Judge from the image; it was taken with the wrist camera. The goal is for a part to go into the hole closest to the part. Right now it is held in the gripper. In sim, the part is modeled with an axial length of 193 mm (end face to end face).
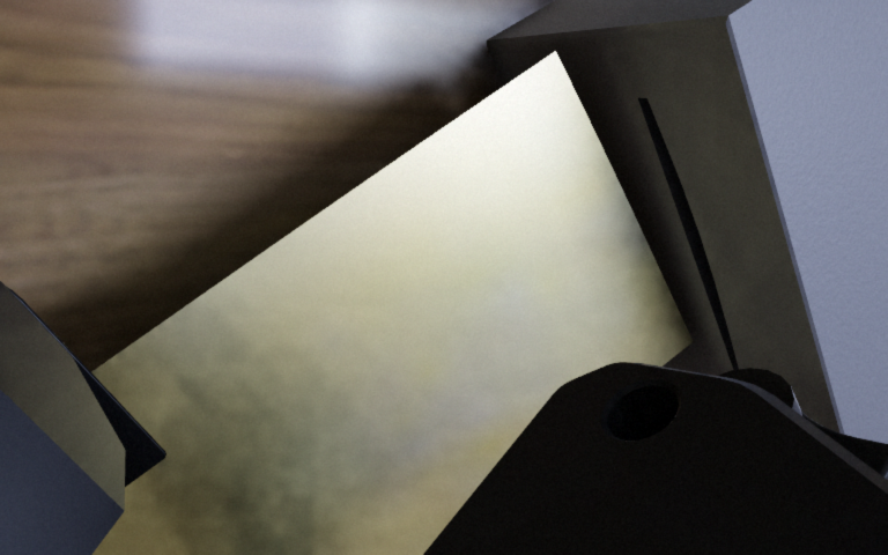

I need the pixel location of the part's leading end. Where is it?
(632, 210)

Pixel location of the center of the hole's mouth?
(704, 269)

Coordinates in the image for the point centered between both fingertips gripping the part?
(169, 543)

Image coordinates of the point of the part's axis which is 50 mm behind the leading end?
(455, 343)

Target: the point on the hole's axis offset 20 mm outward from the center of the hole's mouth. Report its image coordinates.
(640, 318)

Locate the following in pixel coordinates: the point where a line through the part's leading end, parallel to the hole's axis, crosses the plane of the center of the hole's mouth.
(650, 196)

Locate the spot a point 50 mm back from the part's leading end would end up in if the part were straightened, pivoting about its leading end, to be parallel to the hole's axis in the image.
(456, 334)

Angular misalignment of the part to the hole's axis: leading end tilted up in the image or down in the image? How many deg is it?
Up, 1°

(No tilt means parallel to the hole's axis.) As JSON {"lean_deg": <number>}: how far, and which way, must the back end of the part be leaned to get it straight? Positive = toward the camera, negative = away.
{"lean_deg": 8}

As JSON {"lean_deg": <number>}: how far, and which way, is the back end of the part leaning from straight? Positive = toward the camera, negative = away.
{"lean_deg": -8}
